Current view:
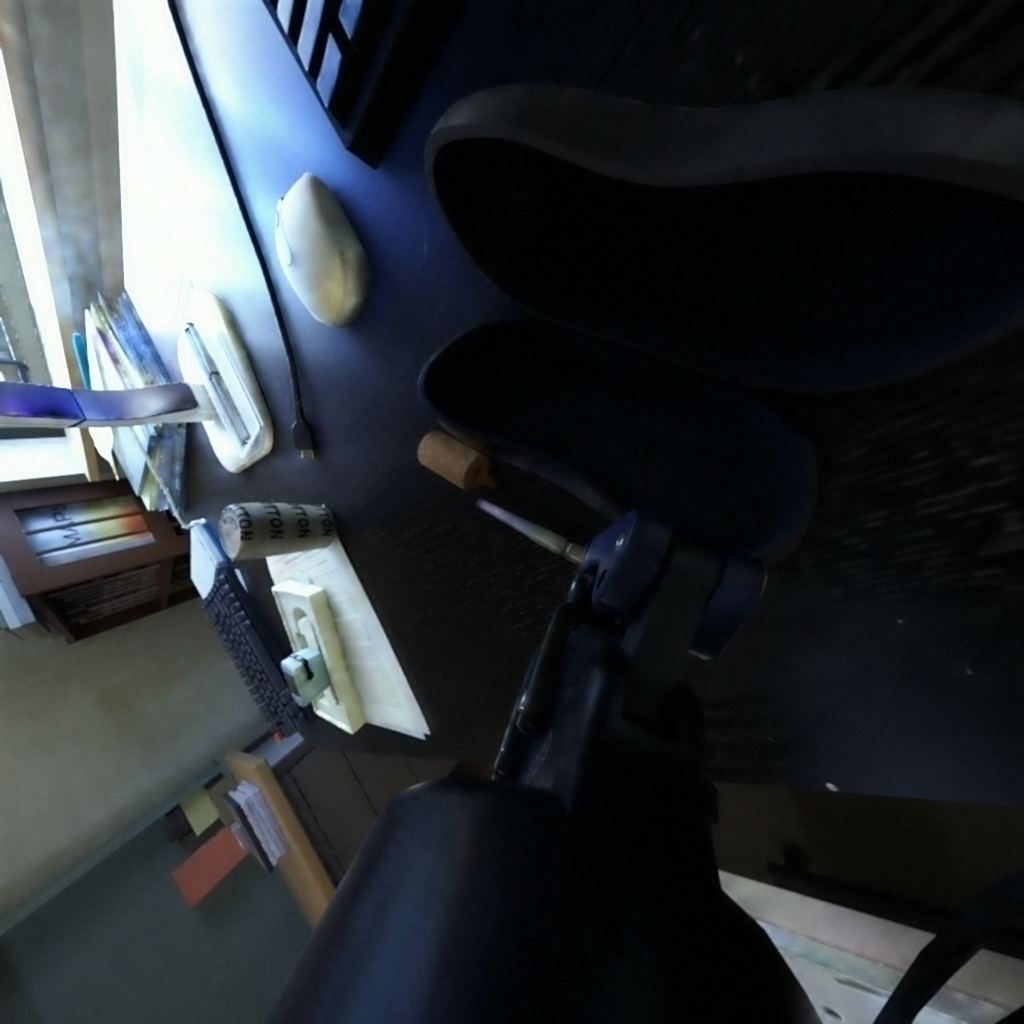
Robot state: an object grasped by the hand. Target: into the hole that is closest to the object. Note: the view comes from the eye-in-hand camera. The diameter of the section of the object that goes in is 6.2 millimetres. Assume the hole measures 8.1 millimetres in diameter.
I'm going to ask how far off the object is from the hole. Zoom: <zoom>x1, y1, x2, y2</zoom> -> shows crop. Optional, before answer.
<zoom>450, 440, 550, 540</zoom>
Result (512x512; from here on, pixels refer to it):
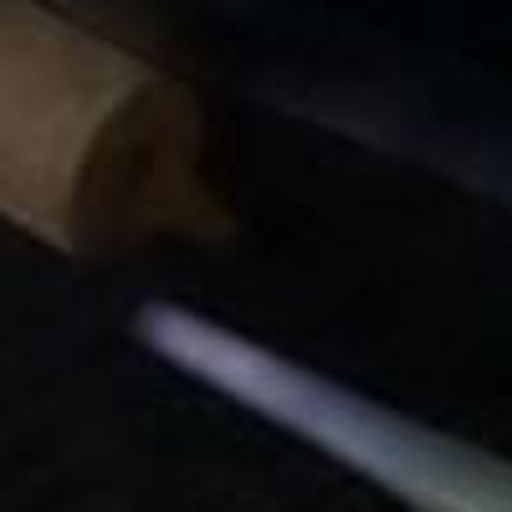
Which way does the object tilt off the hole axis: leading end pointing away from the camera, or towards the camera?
Towards
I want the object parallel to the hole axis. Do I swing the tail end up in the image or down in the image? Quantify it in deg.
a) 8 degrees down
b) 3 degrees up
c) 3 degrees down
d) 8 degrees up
c
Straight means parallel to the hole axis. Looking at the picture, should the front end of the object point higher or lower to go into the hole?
higher
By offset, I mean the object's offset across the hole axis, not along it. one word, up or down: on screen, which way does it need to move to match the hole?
up
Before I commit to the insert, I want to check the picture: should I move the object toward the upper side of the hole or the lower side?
Move it toward the upper side in the picture.
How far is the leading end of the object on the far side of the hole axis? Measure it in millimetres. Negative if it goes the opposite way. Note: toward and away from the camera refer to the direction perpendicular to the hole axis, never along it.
+11.5
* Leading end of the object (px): (138, 315)
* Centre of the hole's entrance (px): (135, 173)
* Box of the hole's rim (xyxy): [111, 141, 158, 205]
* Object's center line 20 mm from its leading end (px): (278, 389)
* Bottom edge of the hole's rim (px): (116, 204)
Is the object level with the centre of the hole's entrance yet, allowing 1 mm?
No
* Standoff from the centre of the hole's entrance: 3.6 mm
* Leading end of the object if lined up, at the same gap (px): (159, 187)
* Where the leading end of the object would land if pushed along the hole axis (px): (115, 300)
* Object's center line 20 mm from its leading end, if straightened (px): (271, 396)
